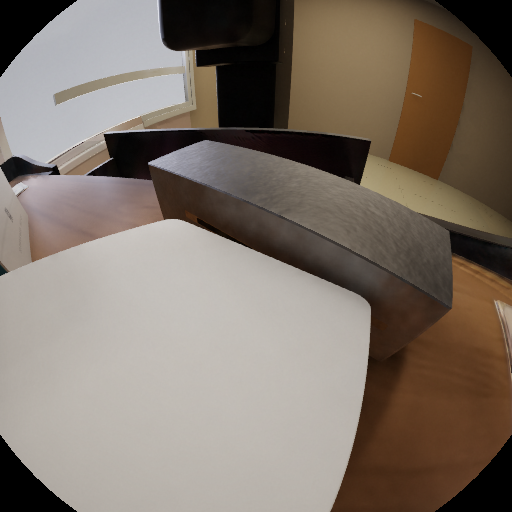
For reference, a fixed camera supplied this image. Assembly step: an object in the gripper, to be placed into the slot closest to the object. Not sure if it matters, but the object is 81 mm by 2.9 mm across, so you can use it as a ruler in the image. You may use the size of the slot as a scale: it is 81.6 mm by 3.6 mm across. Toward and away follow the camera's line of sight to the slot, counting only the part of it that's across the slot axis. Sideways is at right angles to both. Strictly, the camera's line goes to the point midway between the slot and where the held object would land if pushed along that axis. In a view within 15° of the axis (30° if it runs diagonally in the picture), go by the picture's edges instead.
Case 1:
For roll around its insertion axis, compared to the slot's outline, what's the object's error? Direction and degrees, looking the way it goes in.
Counterclockwise 2°

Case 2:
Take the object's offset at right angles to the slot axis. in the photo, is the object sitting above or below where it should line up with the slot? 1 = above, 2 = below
1

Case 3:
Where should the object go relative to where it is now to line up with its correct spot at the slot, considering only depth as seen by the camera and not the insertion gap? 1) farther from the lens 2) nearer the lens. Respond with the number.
1

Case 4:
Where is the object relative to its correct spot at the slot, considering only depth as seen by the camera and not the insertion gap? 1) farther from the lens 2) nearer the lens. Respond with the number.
2

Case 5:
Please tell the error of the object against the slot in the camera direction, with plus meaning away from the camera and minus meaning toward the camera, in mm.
-6 mm

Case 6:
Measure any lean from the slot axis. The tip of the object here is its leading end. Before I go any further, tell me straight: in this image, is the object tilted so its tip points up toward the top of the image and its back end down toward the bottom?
No

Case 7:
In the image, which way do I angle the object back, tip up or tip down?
Tip up

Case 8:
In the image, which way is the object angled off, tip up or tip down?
Tip down

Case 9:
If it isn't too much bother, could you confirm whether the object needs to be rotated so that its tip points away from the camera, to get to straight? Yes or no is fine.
No

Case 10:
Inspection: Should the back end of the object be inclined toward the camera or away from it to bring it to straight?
The back end should be inclined 24° away from the camera.
